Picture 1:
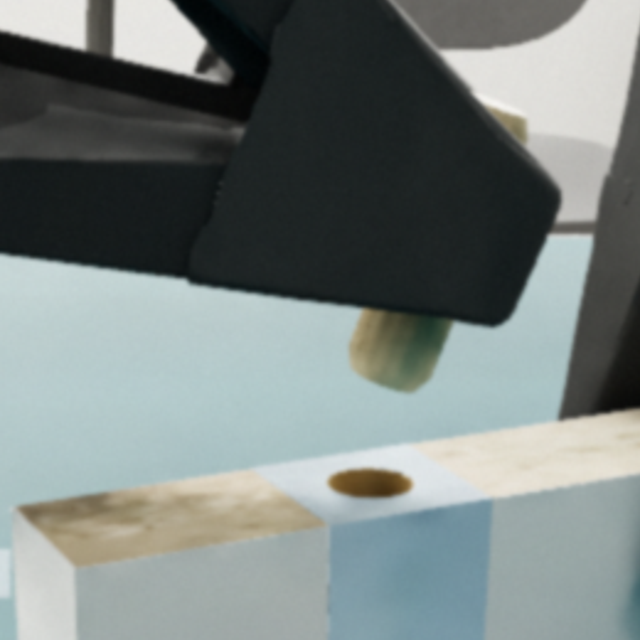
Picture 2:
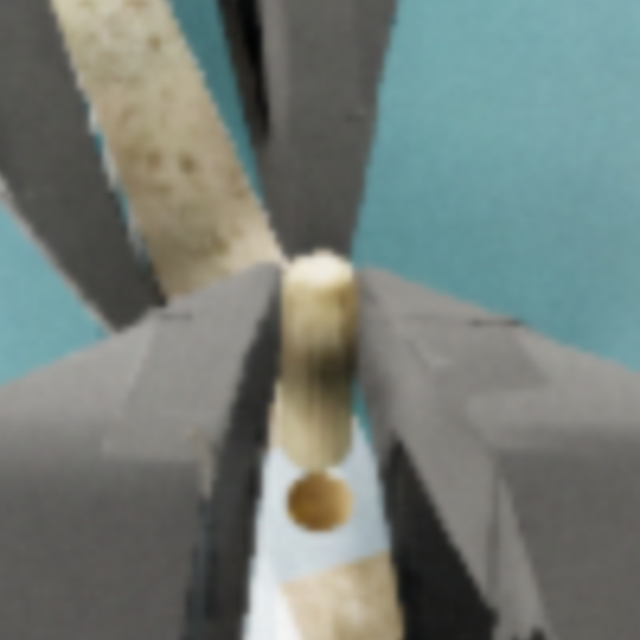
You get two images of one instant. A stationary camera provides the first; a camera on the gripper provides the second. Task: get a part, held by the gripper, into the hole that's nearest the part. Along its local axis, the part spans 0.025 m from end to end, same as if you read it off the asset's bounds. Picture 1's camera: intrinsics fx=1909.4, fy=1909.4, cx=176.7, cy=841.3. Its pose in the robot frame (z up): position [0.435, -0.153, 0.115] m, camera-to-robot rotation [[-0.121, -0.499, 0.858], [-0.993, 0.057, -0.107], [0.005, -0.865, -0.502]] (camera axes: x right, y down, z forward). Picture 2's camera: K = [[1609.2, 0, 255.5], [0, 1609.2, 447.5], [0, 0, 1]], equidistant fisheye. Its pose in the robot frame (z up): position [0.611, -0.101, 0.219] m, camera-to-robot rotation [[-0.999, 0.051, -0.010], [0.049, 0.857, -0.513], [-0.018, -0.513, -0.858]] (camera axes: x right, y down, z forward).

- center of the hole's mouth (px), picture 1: (370, 483)
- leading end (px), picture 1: (383, 377)
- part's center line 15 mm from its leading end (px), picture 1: (447, 215)
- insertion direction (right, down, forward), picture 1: [0.00, 0.86, 0.50]
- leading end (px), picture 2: (316, 454)
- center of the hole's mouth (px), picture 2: (319, 502)
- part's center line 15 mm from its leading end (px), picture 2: (318, 347)
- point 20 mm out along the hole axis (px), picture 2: (322, 411)
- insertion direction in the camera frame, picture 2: [0.02, 0.51, 0.86]
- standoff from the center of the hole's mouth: 9.7 mm
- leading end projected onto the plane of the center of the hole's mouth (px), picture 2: (314, 497)
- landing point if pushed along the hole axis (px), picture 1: (377, 481)

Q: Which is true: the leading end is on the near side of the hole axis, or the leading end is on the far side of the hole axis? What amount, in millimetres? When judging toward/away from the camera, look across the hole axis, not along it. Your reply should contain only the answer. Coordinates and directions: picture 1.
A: far side, 0.6 mm

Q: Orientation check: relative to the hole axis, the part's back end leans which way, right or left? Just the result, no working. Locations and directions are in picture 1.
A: right

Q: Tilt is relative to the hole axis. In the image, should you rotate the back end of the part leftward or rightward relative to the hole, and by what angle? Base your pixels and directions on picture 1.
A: Leftward, 18°

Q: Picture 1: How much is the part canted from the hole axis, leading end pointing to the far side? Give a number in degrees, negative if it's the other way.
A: -3
